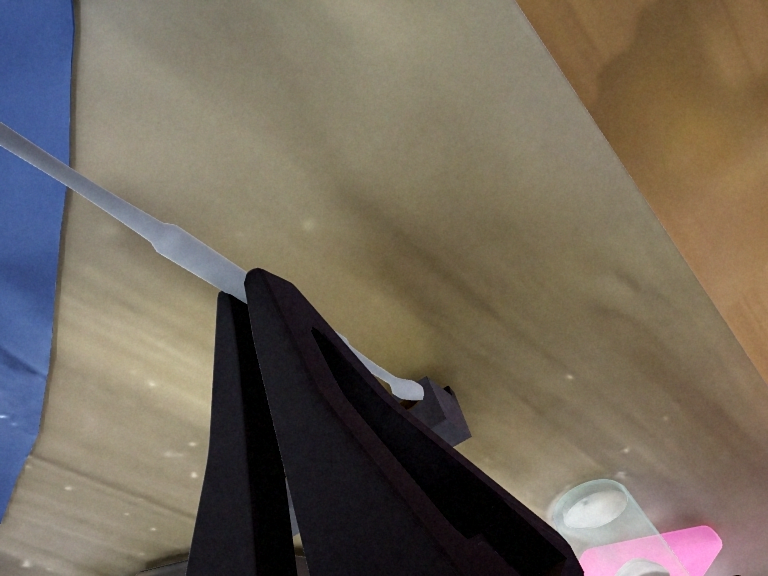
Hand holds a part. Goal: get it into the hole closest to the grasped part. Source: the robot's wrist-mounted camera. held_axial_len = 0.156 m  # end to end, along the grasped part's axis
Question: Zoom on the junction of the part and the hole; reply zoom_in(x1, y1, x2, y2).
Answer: zoom_in(370, 340, 490, 460)
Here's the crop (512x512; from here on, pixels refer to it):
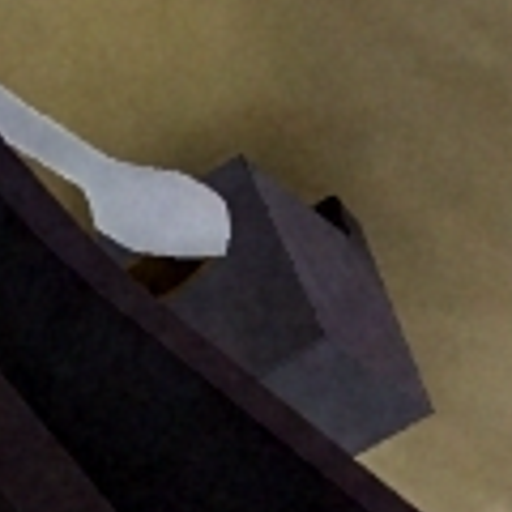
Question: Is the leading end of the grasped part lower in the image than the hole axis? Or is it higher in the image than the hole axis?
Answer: lower
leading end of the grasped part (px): (222, 253)
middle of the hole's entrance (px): (158, 273)
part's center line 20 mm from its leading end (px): (102, 175)
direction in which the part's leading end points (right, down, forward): [0.45, 0.41, 0.80]
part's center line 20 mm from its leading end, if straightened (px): (103, 170)
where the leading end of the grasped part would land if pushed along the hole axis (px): (263, 281)
